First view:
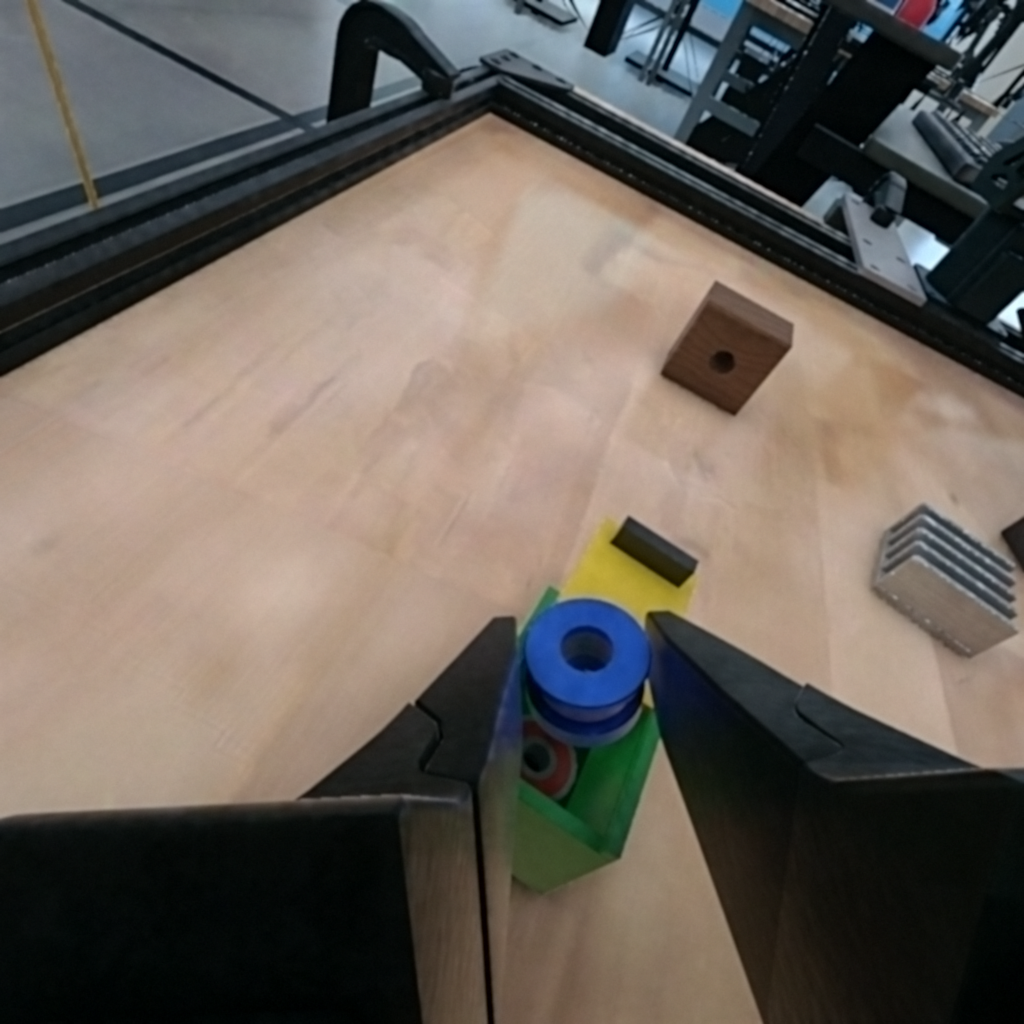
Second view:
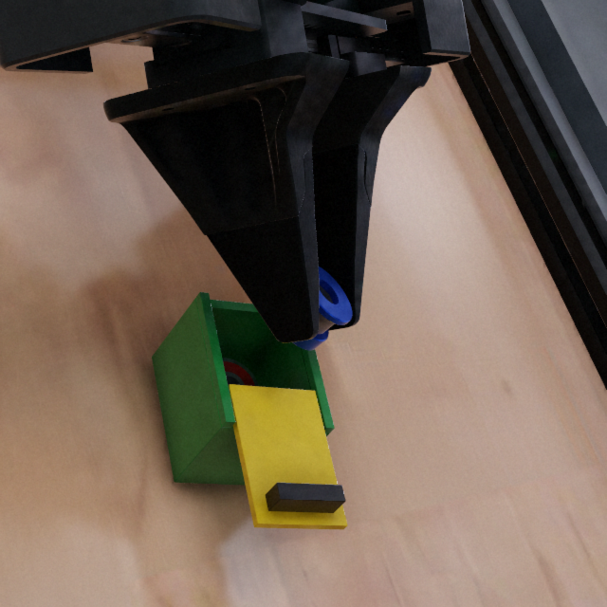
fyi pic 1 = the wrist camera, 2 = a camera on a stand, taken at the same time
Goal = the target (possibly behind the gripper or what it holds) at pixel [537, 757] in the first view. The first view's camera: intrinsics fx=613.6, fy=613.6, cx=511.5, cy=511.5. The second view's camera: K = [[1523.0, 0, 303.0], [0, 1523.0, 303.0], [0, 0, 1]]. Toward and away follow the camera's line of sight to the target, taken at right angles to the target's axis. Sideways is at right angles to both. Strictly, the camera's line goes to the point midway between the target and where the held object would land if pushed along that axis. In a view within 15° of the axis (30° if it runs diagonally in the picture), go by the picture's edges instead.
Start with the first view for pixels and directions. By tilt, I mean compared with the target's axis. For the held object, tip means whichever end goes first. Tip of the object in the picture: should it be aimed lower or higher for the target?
higher
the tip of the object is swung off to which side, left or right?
right
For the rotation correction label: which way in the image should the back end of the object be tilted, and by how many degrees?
Right, 23°
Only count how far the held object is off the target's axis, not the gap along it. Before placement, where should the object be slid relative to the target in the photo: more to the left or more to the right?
It should be slid more to the right.
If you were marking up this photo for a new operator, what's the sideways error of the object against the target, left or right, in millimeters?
Left, 4.1 mm
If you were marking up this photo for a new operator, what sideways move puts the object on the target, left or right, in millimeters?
Right, 4.1 mm
